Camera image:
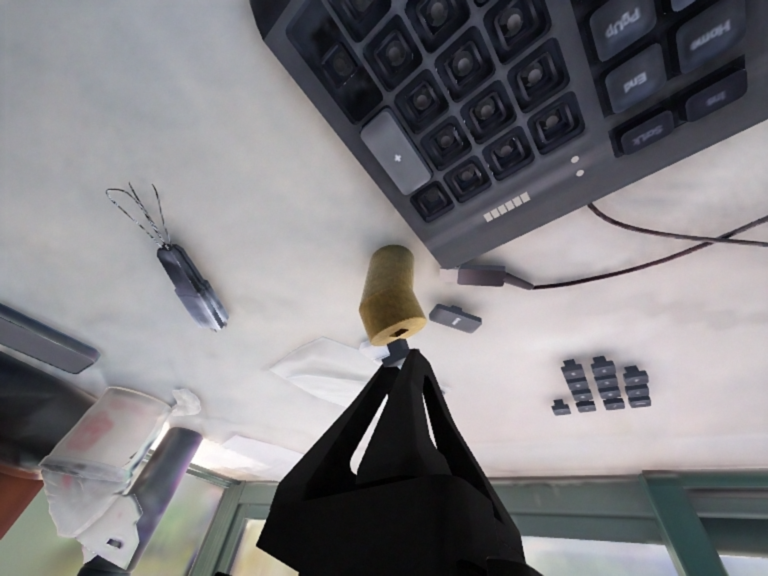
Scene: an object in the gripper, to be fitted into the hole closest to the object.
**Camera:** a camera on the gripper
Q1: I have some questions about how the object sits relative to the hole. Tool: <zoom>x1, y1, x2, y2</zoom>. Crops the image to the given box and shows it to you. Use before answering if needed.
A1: <zoom>350, 300, 450, 400</zoom>
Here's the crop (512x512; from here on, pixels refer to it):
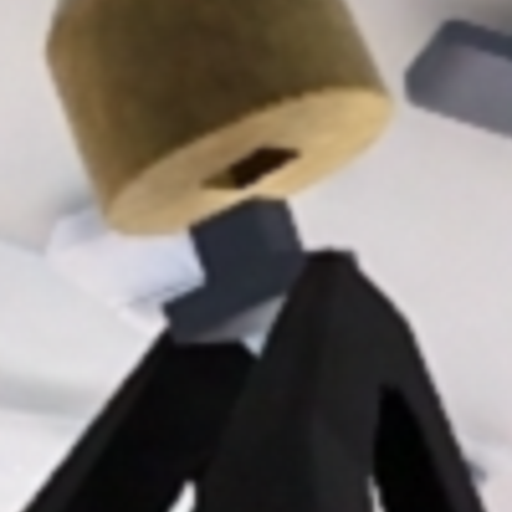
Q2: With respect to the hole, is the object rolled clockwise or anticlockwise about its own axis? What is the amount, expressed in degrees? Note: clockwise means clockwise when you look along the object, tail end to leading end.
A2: Unclear from this view: somewhere between 25° clockwise and 5° anticlockwise. I'd look again from closer, or from another side.
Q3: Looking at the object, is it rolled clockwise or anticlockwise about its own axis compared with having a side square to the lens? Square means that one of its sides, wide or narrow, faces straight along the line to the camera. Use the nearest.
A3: anticlockwise
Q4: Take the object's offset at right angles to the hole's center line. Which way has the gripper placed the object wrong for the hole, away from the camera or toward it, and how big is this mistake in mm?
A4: Toward the camera, 4.4 mm.
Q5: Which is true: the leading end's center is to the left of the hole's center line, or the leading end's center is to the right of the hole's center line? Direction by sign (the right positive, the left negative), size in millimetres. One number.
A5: -3.3
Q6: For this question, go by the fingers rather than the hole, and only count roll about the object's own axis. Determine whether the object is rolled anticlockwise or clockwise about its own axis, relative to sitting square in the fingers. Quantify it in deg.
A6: Can't tell exactly from this view: somewhere between 24° clockwise and 6° anticlockwise. A closer look or another angle would help.
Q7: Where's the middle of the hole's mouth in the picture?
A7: (251, 169)
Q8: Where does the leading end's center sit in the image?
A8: (237, 212)
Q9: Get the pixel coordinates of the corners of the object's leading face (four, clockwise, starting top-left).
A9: (184, 227), (249, 195), (289, 198), (225, 228)
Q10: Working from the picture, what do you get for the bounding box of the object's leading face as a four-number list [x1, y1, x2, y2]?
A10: [184, 195, 289, 228]
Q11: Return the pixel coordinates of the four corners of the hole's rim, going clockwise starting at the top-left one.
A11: (195, 186), (264, 145), (306, 152), (240, 191)
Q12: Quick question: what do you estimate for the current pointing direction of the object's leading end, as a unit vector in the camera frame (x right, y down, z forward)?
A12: [-0.31, -0.87, 0.38]
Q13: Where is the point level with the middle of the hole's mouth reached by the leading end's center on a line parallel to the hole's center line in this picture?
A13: (219, 169)
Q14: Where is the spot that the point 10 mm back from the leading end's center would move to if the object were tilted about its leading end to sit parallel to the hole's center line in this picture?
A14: (272, 300)
